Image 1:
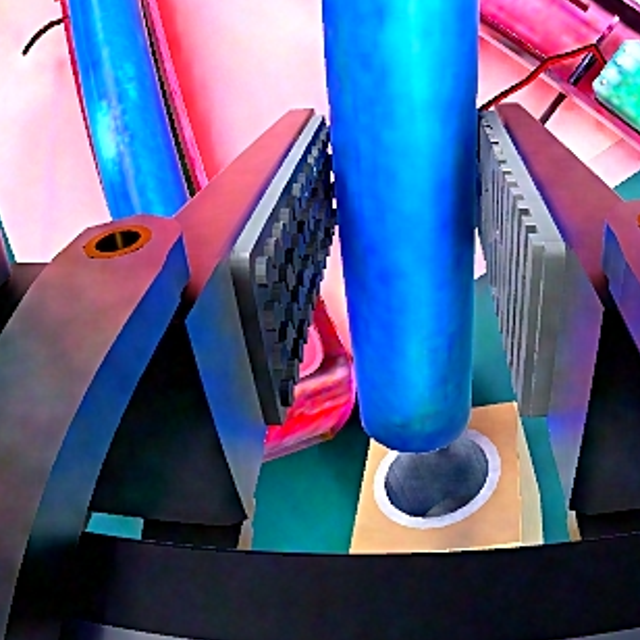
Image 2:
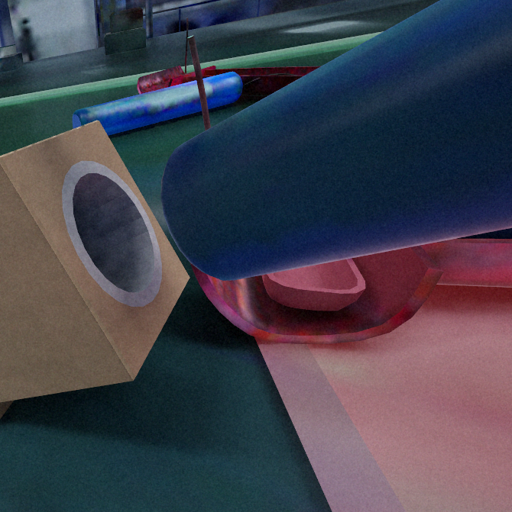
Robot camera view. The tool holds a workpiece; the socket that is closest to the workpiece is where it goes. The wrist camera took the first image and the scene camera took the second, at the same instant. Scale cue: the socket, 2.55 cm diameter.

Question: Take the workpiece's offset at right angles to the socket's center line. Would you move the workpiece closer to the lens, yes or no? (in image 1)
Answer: Yes

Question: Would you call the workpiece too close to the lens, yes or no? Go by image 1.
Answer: No

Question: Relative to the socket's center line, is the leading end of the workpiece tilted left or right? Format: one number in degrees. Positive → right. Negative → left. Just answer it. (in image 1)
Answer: -13

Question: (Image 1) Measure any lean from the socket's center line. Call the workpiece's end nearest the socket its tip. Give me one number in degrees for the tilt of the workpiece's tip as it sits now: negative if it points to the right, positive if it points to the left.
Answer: +13°
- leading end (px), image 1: (416, 418)
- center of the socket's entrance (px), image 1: (435, 474)
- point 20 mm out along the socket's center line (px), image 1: (411, 417)
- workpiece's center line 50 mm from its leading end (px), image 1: (406, 216)
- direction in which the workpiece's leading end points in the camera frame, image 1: [0.00, 0.88, 0.48]
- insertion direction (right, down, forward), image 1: [0.24, 0.85, 0.47]
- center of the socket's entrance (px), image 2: (117, 231)
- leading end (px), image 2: (203, 213)
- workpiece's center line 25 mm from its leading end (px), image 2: (384, 147)
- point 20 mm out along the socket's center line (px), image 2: (215, 183)
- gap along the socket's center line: 1.58 cm
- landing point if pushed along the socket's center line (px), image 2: (127, 246)
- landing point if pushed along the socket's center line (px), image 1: (434, 461)
